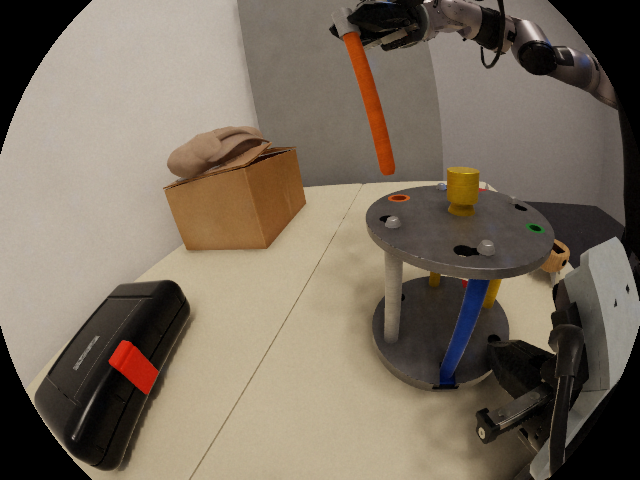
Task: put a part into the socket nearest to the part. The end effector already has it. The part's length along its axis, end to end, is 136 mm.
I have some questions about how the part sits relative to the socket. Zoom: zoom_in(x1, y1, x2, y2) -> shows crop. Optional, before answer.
zoom_in(320, 100, 440, 220)
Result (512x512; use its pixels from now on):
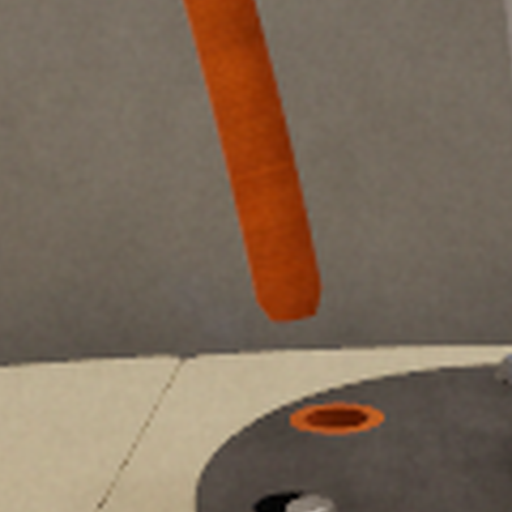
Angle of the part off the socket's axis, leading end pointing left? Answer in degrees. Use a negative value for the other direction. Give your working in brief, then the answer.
Leading end at (293, 316)
50 mm back along its center line: (228, 37)
If it were straight, that would be at (260, 32)
The difference has a component of 32.1 px left
At about 5.93 px/mm, that's 32.1 / 5.93 = 5.4 mm
Its tail end leans asin(5.4 / 50) = 6° that way, so its leading end points right
Answer: -6
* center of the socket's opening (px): (336, 418)
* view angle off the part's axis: 80°
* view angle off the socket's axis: 72°
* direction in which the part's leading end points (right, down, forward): [0.26, 0.89, 0.38]
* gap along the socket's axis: 20.9 mm
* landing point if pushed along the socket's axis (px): (301, 428)
